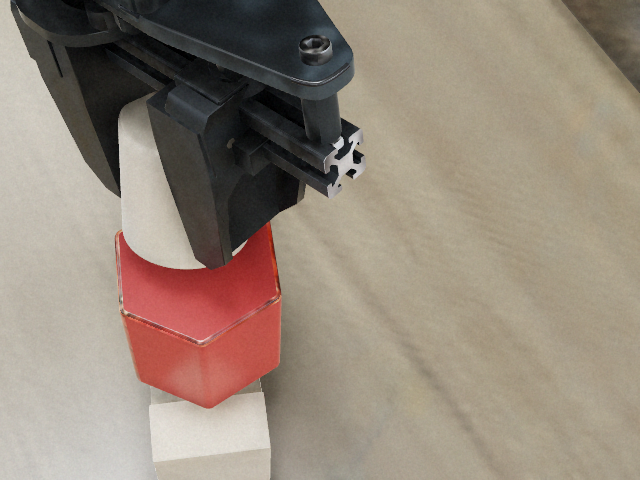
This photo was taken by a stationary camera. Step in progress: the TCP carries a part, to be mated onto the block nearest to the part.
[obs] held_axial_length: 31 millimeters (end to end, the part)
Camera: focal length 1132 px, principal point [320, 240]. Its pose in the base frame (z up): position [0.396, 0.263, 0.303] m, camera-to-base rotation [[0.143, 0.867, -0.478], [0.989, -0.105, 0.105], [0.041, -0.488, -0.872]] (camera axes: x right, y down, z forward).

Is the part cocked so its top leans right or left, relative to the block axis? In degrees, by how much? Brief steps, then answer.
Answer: Lower end at [186, 229]
10 mm back along its center line: [186, 195]
If it were straight, that would be at [183, 207]
The difference has a component of 4.3 px right
At about 4.5 px/mm, that's 4.3 / 4.5 = 1.0 mm
Its top leans asin(1.0 / 10) = 6° that way, so its lower end points left
Answer: Right, 6°
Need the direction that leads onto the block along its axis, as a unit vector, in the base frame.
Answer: [0.00, 0.00, -1.00]
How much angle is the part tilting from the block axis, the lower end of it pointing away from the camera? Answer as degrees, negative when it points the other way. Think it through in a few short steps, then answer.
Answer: If it were straight, the part would be seen about 30° from end-on
It's seen about 51° from end-on
Its top leans 51 - 30 = 21° farther from the camera, so its lower end points closer to the camera
Answer: -21
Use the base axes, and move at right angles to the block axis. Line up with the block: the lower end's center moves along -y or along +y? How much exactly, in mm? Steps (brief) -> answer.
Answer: Move right ≈ 1.5 mm, along [-0.01, 1.00, 0.00]
Move farther from the camera ≈ -5.4 mm, along [-1.00, -0.01, 0.00]
y: 1.5 × 1.0 + -5.4 × -0.01 = 1.6 mm
Answer: +y, 1.6 mm
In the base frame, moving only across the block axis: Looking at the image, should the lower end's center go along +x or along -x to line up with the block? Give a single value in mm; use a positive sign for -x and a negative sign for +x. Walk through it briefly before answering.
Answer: Move right ≈ 1.5 mm, along [-0.01, 1.00, 0.00]
Move farther from the camera ≈ -5.4 mm, along [-1.00, -0.01, 0.00]
x: 1.5 × -0.01 + -5.4 × -1.0 = 5.4 mm
Answer: -5.4
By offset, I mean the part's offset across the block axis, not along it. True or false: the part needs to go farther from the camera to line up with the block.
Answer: False
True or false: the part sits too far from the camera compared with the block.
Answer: True
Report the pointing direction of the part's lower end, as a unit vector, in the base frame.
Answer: [0.35, -0.09, -0.93]
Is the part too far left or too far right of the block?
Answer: left
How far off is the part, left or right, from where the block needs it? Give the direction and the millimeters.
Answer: 1.5 mm left
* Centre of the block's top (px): [197, 263]
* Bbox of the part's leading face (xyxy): [122, 191, 249, 271]
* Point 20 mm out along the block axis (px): [192, 220]
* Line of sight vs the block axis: 28°
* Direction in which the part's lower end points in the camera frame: [-0.08, 0.77, 0.63]
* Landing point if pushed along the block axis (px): [188, 244]
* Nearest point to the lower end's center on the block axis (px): [195, 249]
